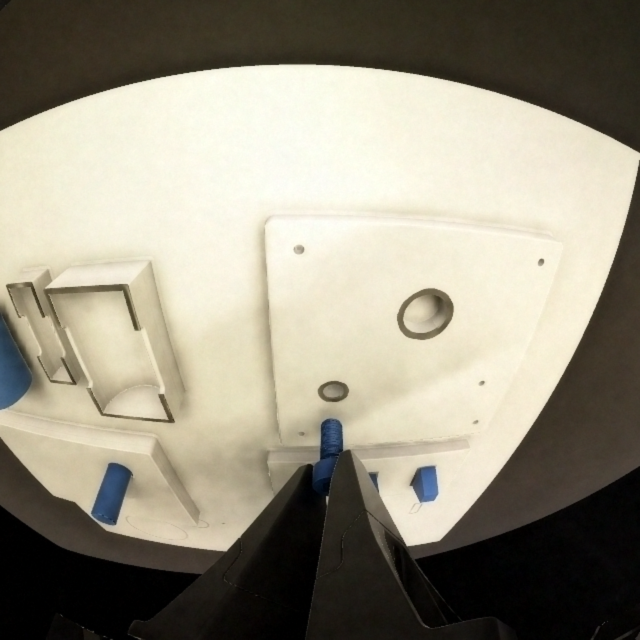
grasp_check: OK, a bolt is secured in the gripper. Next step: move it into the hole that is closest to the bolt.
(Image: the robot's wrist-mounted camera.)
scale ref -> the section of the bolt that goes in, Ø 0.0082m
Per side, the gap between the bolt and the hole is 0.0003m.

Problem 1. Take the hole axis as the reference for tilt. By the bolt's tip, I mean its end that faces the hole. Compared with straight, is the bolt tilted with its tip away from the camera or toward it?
It's tilted with its tip away from the camera.
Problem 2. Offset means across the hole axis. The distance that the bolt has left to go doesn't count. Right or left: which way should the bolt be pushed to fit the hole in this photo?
It should be pushed to the right.
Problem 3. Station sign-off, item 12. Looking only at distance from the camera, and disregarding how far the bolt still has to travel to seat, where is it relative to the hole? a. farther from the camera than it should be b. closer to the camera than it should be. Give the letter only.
a
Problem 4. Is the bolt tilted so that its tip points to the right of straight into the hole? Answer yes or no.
yes
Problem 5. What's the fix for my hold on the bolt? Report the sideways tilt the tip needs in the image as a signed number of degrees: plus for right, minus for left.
-3.3°
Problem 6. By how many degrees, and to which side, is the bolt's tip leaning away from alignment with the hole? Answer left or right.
3.3 degrees, right
